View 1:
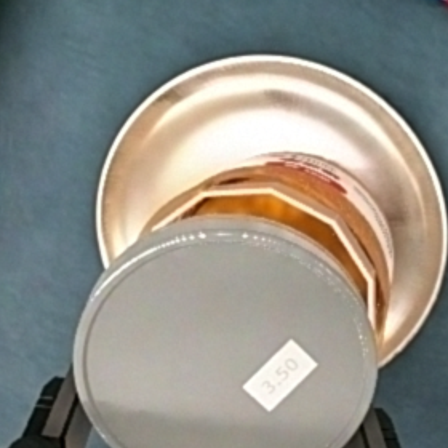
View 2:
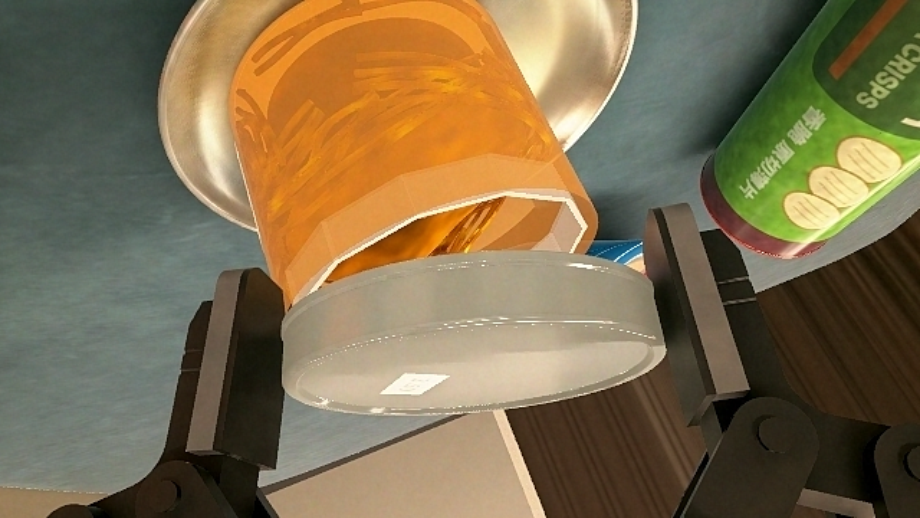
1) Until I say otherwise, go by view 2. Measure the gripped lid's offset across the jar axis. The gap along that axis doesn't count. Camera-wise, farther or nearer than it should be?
Nearer

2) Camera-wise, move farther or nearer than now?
Farther

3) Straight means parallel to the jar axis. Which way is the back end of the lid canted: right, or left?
It's canted left.

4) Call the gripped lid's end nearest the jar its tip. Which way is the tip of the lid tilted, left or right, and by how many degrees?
Right, 15.0 degrees

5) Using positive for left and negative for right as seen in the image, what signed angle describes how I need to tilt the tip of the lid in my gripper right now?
15.0°

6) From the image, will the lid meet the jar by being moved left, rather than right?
Yes

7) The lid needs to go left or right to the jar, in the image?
Left

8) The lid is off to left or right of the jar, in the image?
Right
